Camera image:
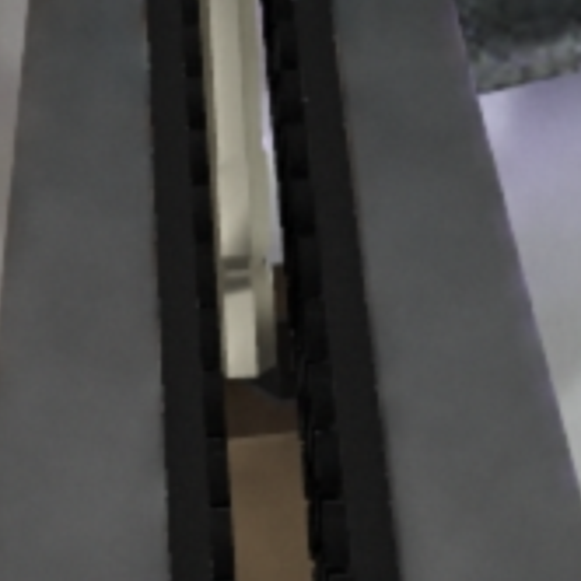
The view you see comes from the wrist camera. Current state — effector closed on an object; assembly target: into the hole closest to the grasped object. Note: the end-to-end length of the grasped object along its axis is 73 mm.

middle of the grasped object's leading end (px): [241, 358]
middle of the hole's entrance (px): [298, 357]
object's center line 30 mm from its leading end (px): [224, 35]
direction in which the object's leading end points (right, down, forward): [0.05, 0.86, 0.51]
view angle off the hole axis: 43 deg
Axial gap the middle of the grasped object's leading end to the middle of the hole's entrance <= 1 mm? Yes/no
yes
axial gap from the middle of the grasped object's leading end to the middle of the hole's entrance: 0.8 mm
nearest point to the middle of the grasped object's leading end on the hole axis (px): [297, 351]
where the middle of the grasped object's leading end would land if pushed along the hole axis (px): [242, 364]
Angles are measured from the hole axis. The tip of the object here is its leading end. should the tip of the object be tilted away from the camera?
yes
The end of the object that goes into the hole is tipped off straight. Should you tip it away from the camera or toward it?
away
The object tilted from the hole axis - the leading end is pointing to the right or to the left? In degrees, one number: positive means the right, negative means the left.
-5
